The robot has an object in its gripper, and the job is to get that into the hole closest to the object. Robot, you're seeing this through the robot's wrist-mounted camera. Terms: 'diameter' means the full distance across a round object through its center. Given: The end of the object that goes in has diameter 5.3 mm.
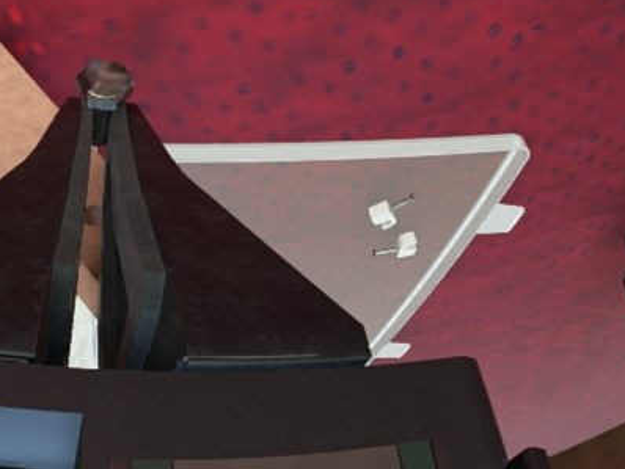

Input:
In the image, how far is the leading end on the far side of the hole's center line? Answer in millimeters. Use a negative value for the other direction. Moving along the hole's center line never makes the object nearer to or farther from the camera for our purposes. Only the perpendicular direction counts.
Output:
2
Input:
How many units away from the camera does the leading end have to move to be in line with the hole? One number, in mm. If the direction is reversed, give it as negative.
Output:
-2
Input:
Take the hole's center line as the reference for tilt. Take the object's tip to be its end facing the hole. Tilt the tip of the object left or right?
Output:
Right
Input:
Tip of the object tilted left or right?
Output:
Left
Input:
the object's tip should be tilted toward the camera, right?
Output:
yes
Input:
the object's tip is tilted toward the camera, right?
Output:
no
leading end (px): [97, 139]
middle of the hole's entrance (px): [94, 215]
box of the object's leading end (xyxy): [85, 129, 109, 149]
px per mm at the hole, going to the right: 4.2
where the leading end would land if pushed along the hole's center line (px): [97, 207]
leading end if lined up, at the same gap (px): [94, 147]
